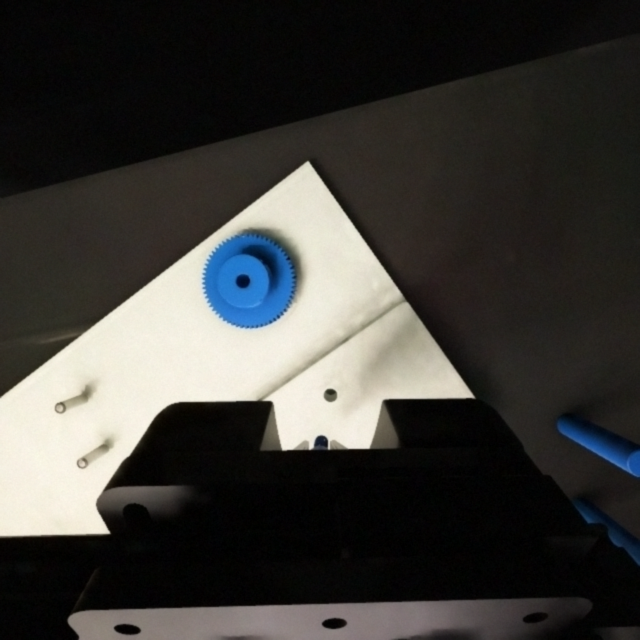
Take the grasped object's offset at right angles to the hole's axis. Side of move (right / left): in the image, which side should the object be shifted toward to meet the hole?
Right

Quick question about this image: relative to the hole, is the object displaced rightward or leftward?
It's displaced leftward.

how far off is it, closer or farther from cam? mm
farther, 21.8 mm

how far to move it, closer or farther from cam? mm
closer, 21.8 mm

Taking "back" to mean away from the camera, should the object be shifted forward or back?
forward
